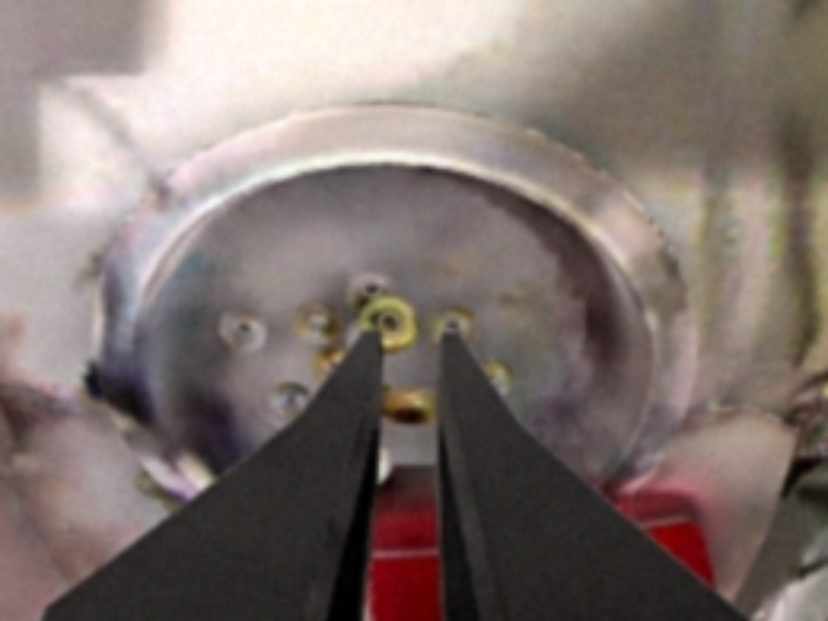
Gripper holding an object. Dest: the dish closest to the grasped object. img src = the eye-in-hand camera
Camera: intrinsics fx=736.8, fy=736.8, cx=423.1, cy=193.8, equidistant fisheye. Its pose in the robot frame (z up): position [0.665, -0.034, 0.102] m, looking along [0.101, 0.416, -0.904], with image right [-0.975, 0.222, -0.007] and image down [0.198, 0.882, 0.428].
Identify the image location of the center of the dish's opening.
(389, 406)

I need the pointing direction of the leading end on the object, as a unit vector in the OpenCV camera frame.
[0.02, -0.81, 0.59]

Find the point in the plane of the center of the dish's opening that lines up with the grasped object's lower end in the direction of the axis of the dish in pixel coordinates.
(410, 386)

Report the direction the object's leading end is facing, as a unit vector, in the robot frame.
[-0.12, -0.46, -0.88]

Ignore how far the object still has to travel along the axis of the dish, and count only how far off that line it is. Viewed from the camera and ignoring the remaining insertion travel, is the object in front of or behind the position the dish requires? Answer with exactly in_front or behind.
in_front

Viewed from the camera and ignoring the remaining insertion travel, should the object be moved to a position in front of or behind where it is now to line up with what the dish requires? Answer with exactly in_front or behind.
behind

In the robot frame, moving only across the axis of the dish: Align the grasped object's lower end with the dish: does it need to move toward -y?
No

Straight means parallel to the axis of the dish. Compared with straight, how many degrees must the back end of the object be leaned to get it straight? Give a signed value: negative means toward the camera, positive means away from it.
-29°

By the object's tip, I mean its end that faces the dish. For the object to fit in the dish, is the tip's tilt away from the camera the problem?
No

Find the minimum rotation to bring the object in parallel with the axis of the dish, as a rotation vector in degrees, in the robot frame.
[28, -7, 0]
